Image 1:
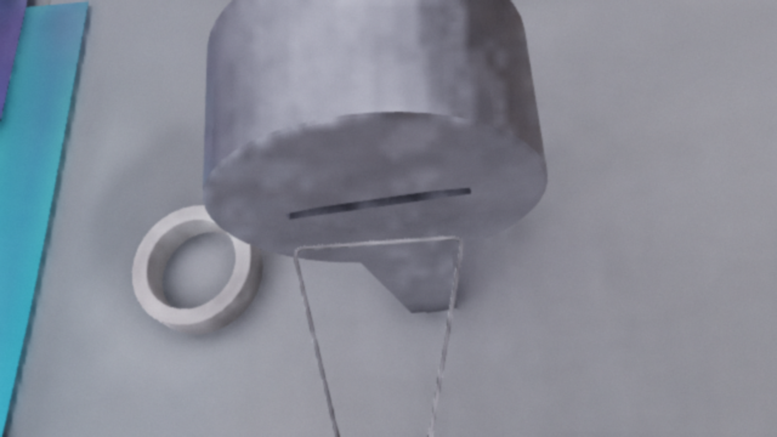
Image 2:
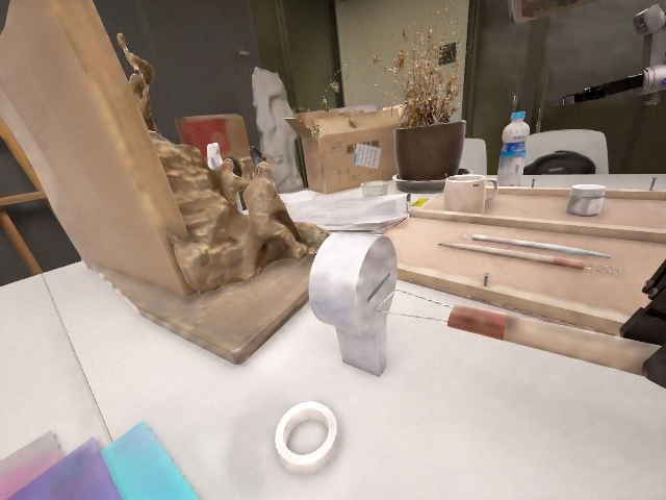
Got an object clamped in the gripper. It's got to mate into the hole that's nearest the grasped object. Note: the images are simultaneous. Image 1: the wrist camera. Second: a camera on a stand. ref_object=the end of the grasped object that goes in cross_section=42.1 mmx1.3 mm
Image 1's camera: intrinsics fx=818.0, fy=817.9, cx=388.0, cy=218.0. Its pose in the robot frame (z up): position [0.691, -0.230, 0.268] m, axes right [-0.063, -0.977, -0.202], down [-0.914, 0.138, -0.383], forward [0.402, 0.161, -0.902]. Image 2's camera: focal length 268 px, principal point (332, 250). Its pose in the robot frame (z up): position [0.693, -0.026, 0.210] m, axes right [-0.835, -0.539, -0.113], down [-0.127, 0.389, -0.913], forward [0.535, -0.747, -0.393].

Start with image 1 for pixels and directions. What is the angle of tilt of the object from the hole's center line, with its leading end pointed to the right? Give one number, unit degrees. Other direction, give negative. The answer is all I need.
+1
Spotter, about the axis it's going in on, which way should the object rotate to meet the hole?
Counterclockwise
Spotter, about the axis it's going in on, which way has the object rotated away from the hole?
Clockwise
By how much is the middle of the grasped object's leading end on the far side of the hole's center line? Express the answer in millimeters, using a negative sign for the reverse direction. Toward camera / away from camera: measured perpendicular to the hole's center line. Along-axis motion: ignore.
+9.7
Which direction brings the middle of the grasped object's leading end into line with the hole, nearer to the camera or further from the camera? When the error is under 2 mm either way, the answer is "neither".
nearer
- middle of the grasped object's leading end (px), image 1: (377, 240)
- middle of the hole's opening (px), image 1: (376, 203)
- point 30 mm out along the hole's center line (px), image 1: (384, 324)
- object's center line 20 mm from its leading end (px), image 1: (381, 318)
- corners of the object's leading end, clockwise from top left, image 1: (295, 245), (460, 234), (460, 235), (296, 246)
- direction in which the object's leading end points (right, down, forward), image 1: [-0.05, -0.91, 0.41]
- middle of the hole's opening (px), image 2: (379, 286)
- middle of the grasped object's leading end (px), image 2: (385, 299)
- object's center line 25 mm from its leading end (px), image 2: (416, 306)
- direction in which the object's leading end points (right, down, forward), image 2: [-0.83, -0.12, 0.55]
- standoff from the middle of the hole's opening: 5.7 mm
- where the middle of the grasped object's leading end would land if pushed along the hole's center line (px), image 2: (378, 297)
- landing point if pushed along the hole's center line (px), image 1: (376, 219)
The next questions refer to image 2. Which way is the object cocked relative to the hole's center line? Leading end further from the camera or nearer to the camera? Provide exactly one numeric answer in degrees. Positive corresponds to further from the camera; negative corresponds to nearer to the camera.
+1
